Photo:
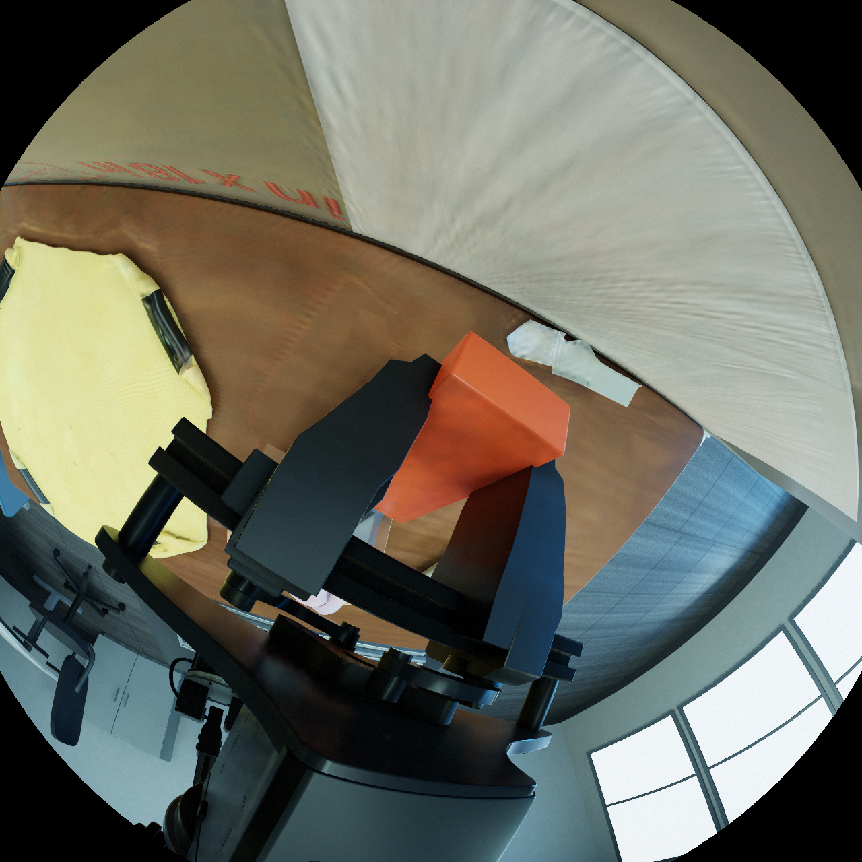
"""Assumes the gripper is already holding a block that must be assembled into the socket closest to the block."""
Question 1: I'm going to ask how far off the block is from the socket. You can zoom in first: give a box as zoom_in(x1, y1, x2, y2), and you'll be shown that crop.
zoom_in(180, 270, 610, 700)
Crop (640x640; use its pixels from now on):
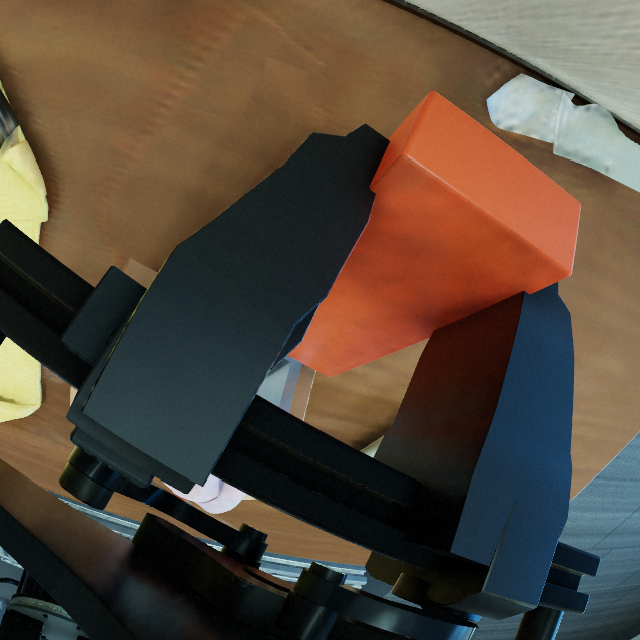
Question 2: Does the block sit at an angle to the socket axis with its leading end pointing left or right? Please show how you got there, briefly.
Leading end at [295, 333]
50 mm back along its center line: [377, 274]
If it were straight, that would be at [401, 250]
The difference has a component of 23.5 px left
At about 4.55 px/mm, that's 23.5 / 4.55 = 5.2 mm
Its rear end leans asin(5.2 / 50) = 6° that way, so its leading end points right
Answer: right
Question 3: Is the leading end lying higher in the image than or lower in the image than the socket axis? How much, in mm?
8.4 mm higher
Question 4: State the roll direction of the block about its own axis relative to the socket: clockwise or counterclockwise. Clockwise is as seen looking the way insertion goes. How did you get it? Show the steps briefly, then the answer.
Across its leading end, its midline runs from [250, 307] to [338, 357]
Matched to the socket, that would run from [247, 312] to [340, 352]
So it's rolled about 7° clockwise
Answer: clockwise
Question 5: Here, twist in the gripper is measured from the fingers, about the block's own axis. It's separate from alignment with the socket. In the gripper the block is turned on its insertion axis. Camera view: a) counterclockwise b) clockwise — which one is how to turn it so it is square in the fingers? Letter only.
b
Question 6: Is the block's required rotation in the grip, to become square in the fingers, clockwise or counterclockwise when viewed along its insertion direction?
Clockwise
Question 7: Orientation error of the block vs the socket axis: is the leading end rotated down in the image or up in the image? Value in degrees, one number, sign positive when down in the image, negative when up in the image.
-8
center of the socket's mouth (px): [238, 364]
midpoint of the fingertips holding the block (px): [430, 230]
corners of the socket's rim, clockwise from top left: [198, 319], [291, 361], [278, 408], [179, 366]
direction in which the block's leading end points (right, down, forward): [-0.44, 0.38, 0.81]
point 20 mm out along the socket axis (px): [263, 343]
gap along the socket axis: 11.8 mm
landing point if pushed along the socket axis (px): [278, 346]
